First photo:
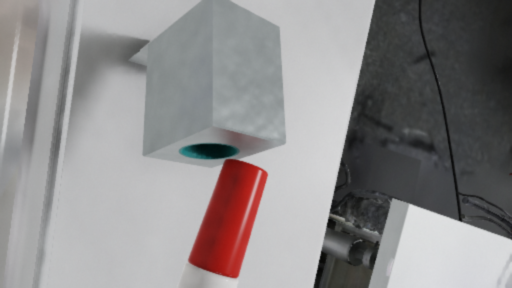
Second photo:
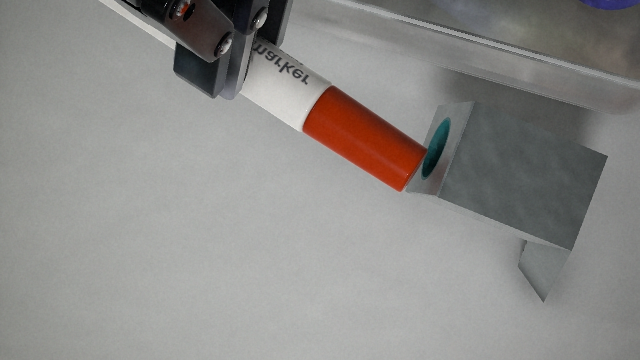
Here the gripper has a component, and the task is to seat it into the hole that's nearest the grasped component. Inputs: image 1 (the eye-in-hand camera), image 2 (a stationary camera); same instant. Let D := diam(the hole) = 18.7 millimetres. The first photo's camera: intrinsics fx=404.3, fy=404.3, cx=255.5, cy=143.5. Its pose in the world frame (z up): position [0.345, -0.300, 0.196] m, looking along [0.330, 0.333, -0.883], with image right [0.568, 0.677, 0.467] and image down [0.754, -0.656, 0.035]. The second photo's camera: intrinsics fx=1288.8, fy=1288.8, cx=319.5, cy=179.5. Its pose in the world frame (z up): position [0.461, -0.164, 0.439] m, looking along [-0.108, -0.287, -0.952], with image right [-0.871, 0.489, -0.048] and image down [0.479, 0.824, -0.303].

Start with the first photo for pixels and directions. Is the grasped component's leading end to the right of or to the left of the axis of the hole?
right
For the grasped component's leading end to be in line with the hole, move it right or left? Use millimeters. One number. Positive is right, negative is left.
-12.5
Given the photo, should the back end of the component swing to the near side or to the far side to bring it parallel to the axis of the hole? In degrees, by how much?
near side, 4°
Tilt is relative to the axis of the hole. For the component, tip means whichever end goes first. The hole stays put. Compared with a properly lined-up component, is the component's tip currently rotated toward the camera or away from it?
The tip is rotated 4° toward the camera.
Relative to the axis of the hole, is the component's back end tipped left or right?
left
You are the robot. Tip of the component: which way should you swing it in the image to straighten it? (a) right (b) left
b
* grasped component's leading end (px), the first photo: (246,166)
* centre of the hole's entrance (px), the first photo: (209,151)
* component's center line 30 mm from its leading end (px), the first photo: (217,254)
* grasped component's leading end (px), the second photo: (414,171)
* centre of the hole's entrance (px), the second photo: (435,148)
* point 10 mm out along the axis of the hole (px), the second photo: (405,136)
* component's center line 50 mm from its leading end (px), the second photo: (275,80)
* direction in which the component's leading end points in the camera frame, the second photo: [0.83, 0.55, -0.12]
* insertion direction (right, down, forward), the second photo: [0.92, 0.36, 0.16]
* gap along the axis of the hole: 5.3 mm
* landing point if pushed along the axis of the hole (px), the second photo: (431,178)
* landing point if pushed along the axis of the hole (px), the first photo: (246,151)
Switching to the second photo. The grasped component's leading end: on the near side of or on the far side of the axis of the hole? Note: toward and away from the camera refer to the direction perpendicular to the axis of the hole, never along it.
near side
